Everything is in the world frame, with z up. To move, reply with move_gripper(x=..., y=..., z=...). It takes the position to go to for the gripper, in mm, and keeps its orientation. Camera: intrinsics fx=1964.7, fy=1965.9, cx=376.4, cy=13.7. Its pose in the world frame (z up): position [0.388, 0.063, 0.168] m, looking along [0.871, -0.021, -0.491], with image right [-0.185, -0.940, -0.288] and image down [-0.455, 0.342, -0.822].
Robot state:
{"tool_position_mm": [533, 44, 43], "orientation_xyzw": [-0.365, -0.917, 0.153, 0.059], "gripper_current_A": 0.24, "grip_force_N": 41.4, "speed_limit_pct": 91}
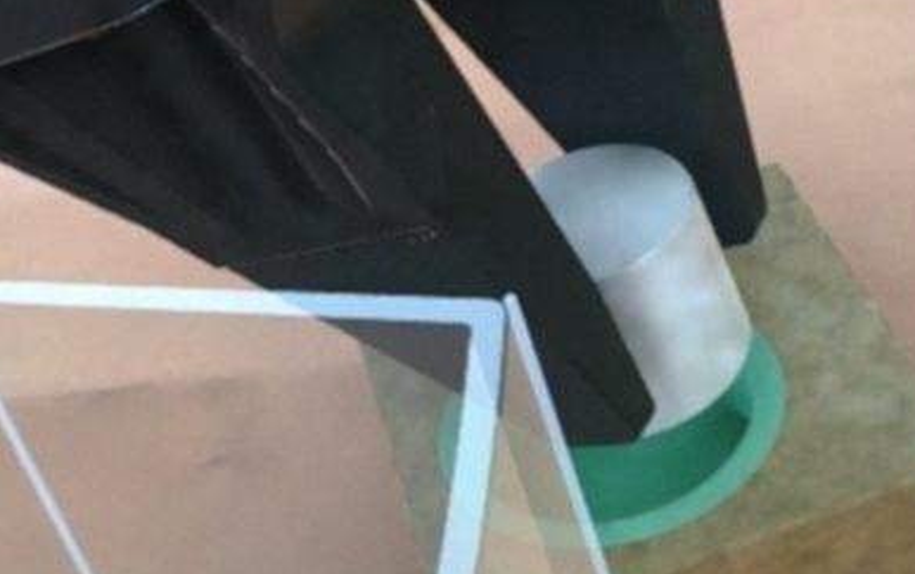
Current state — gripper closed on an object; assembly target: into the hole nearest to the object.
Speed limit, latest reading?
91%
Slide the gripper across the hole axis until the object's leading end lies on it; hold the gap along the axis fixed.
move_gripper(x=532, y=48, z=43)
